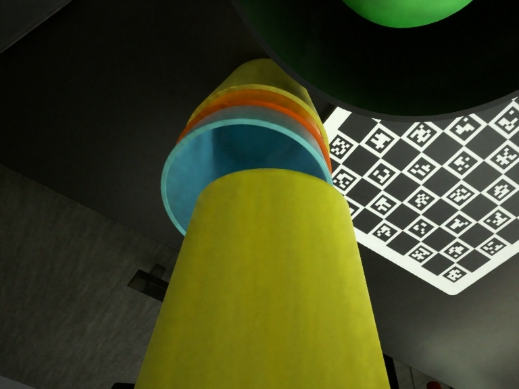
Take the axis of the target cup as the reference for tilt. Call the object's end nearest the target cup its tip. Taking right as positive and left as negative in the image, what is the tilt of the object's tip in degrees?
-3.0°

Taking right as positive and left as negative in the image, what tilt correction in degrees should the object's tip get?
3.0°

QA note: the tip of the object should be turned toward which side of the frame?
Right

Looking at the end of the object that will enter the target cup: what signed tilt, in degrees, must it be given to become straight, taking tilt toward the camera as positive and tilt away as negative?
-22.2°

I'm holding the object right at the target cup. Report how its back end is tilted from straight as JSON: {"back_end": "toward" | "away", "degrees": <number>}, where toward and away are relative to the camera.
{"back_end": "away", "degrees": 22.2}

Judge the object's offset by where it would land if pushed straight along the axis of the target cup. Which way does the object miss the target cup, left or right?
right

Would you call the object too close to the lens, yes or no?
Yes

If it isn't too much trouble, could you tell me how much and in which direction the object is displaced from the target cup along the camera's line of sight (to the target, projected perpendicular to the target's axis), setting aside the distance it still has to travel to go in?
12.6 mm toward the camera
